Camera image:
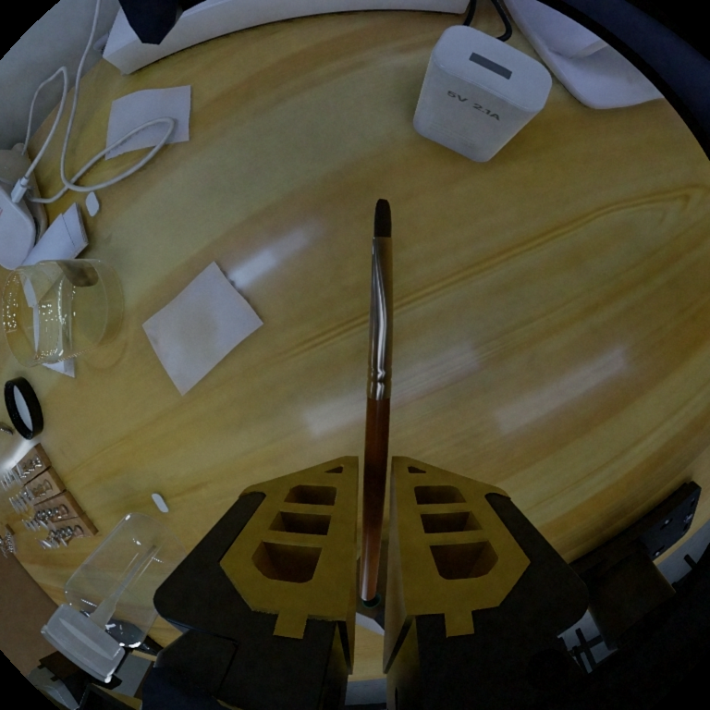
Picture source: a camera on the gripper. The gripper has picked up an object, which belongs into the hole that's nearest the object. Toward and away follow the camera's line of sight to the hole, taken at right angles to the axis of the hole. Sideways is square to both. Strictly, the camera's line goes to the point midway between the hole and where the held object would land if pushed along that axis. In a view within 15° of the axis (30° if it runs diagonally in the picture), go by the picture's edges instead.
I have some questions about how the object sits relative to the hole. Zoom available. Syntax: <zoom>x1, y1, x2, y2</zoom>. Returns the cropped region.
<zoom>300, 540, 400, 640</zoom>
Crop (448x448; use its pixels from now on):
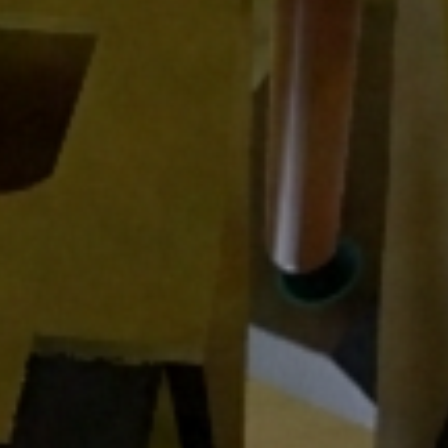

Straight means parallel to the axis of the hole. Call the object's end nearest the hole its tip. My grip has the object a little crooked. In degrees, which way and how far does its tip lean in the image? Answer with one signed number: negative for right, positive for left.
17°

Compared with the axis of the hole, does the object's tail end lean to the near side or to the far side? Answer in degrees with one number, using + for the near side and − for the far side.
+20

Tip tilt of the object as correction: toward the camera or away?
As correction, the tip should be tilted 20° toward the camera.
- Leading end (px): [300, 250]
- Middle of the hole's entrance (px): [319, 269]
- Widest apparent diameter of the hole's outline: 79 px
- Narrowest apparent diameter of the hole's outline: 58 px
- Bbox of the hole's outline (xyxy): [282, 238, 356, 301]
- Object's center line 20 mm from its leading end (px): [306, 161]
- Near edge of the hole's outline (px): [339, 292]
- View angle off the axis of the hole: 39°
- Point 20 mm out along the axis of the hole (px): [239, 174]
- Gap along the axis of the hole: 5 mm
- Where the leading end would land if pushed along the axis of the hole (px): [317, 270]
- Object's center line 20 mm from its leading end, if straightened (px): [216, 150]
